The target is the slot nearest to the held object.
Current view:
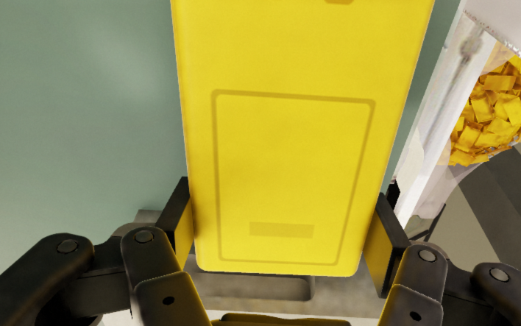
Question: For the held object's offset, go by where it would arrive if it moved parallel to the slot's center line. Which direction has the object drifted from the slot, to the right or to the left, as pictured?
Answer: It has drifted to the right.
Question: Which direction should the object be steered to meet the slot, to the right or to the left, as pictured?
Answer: It should be steered to the left.
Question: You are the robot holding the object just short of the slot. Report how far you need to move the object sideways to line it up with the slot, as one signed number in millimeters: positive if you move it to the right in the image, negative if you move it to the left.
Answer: -18 mm
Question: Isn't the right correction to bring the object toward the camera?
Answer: No
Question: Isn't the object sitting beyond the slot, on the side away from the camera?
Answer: No
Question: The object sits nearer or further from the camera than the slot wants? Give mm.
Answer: Nearer, 2 mm.
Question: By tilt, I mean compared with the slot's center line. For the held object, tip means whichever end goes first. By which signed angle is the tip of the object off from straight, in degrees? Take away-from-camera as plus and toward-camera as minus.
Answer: -4.7°
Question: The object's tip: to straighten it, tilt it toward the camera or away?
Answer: Away, by 4.7°.
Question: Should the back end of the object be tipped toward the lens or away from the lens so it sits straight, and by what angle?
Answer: Toward the lens, 4.7°
